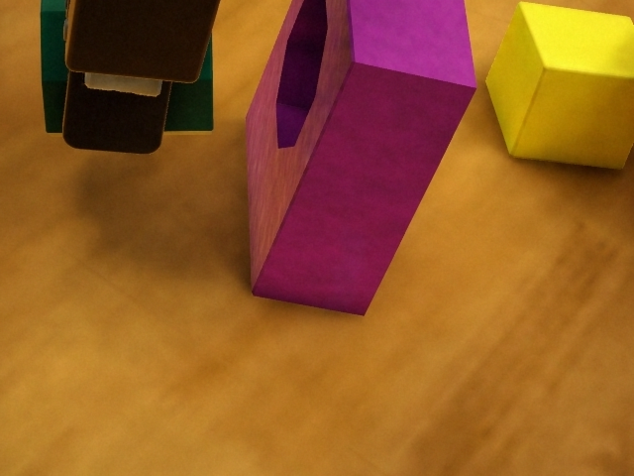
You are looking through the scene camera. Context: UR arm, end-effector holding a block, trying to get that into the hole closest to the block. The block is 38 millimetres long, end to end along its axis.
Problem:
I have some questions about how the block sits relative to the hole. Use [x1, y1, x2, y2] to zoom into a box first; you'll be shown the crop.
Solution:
[20, 0, 410, 390]
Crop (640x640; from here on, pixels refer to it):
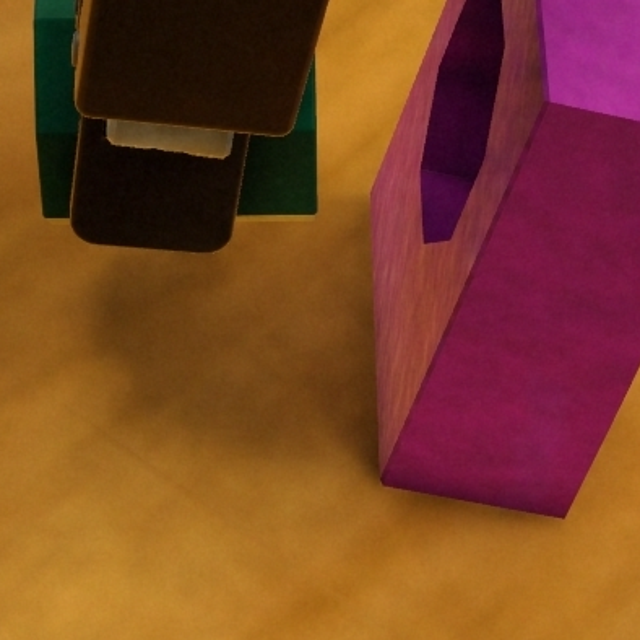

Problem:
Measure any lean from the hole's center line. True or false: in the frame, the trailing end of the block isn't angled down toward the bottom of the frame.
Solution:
False

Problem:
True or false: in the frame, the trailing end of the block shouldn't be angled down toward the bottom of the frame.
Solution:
True

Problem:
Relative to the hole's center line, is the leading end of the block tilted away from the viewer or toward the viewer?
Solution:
Toward

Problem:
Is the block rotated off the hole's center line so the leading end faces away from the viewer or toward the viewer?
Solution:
Toward
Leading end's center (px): (315, 83)
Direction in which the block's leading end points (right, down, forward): [1.00, -0.02, 0.05]
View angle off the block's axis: 89.7°
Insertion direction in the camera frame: [0.95, 0.18, 0.25]
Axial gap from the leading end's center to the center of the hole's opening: 21.3 mm
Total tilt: 16.4°
